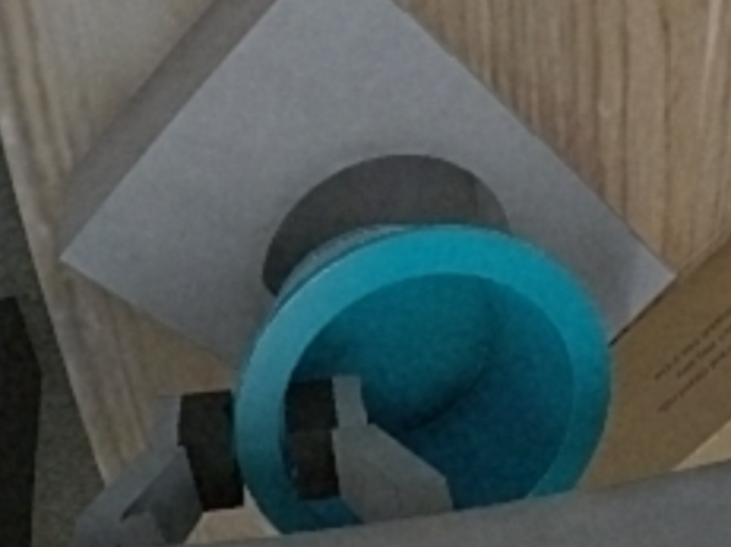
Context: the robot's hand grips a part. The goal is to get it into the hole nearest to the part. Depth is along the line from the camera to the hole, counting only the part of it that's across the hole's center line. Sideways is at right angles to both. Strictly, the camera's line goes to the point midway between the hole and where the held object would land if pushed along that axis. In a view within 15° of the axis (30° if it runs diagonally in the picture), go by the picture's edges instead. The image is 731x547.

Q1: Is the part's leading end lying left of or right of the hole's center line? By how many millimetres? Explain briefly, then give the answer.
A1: Leading end at (383, 336), hole at (391, 274)
Gap along the axis ≈ 19.5 mm
Pushed straight in, it lands at (363, 292)
Its miss has a component of 33.2 px left
Scale that way ≈ 4.0 px/mm
Offset = 33.2 / 4.0 = 8.3 mm
Answer: Left, 8.3 mm
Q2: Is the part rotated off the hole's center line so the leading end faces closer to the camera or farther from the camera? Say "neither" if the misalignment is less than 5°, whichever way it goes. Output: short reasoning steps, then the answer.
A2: If it were straight, the part would be seen about 39° from end-on
It's seen about 26° from end-on
Its rear end leans 39 - 26 = 13° closer to the camera, so its leading end points farther from the camera
Answer: Farther
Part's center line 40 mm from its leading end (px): (429, 414)
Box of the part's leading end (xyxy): [267, 224, 494, 439]
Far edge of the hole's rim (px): (432, 362)
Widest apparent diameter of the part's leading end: 233 px
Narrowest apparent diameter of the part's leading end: 209 px
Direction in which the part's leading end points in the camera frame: [-0.20, -0.26, 0.94]
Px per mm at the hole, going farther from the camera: 3.3
